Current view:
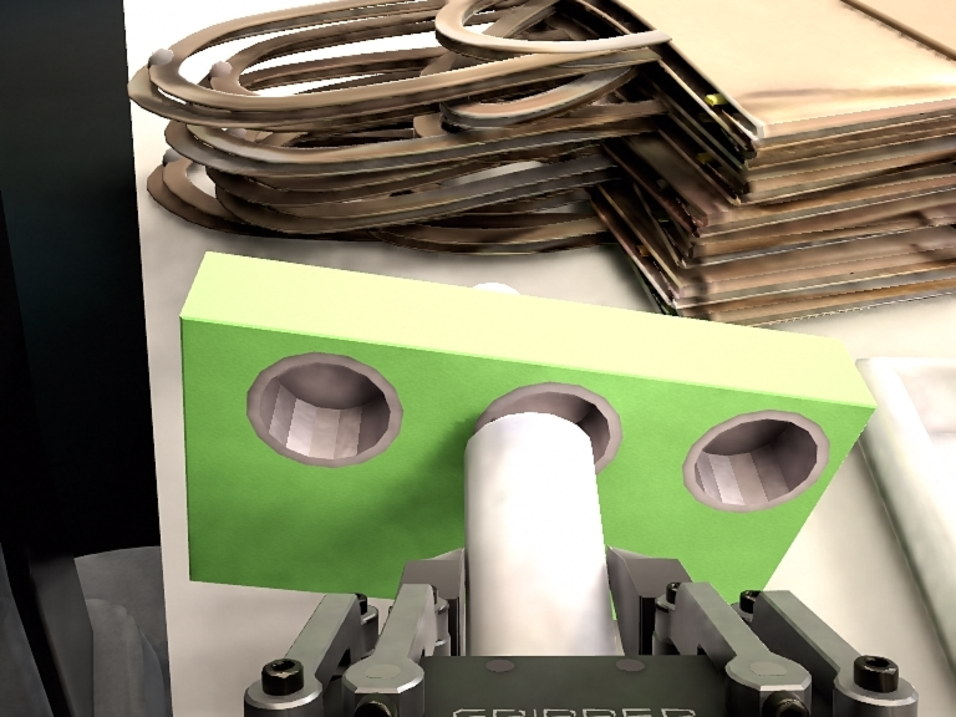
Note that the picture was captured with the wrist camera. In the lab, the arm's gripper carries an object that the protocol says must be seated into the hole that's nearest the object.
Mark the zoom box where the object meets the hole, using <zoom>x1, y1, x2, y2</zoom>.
<zoom>300, 227, 790, 717</zoom>
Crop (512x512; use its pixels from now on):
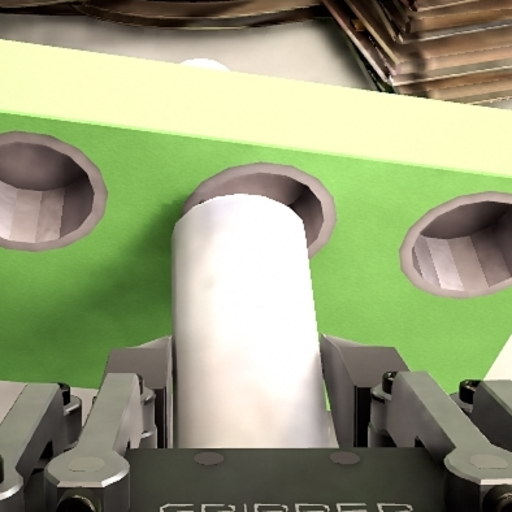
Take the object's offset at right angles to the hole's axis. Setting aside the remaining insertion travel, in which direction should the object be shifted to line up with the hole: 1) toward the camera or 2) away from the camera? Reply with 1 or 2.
2
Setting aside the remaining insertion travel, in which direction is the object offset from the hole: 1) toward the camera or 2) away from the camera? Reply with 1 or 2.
1
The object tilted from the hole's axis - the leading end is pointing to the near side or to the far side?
Near side
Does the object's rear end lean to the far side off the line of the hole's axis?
Yes
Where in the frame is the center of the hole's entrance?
[258, 222]
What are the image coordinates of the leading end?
[237, 229]
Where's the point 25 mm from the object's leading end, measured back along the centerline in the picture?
[243, 311]
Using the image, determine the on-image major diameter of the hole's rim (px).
132
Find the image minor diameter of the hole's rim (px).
94
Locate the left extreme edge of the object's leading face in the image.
[174, 234]
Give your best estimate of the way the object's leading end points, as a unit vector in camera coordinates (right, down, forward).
[-0.02, -0.76, 0.65]
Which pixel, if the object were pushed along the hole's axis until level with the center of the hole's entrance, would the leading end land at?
[235, 210]
